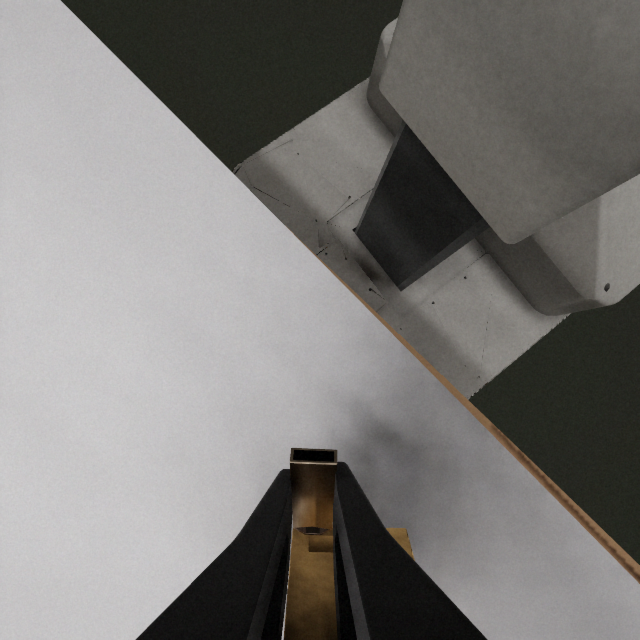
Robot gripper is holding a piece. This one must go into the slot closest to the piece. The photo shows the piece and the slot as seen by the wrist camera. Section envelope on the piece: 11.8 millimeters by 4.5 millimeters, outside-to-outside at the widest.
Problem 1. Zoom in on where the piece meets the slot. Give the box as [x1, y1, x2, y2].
[220, 380, 410, 570]
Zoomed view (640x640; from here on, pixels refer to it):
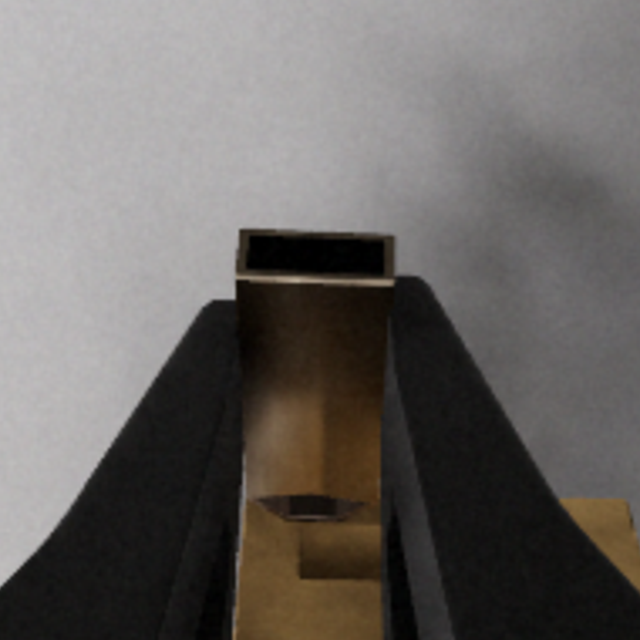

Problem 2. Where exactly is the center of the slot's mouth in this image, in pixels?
x=372, y=552

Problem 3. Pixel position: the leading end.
x=312, y=498

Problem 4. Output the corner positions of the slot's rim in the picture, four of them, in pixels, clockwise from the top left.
x=299, y=522, x=443, y=525, x=449, y=582, x=297, y=579

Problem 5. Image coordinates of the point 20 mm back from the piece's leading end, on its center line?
x=314, y=380

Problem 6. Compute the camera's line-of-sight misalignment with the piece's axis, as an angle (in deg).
25.1 deg

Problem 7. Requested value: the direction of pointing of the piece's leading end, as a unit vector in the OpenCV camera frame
[-0.02, 0.81, 0.59]

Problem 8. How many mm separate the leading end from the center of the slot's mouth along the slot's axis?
2 mm

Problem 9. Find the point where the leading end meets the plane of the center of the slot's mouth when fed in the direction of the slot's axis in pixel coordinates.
x=312, y=519

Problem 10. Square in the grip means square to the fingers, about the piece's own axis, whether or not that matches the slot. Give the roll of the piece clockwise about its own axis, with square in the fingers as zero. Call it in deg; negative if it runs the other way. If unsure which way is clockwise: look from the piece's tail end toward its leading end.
1.5

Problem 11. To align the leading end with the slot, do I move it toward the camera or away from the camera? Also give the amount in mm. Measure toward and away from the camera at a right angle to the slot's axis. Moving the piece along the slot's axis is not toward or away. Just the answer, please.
toward, 3 mm

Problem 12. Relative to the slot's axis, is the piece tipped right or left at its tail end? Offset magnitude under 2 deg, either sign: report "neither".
neither

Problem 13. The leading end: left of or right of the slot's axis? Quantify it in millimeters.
left, 6 mm

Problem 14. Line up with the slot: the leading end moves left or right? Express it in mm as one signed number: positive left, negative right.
-6

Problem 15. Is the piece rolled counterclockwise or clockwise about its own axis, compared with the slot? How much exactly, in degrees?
clockwise, 1.8 deg

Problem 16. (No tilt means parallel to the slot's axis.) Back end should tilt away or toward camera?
away
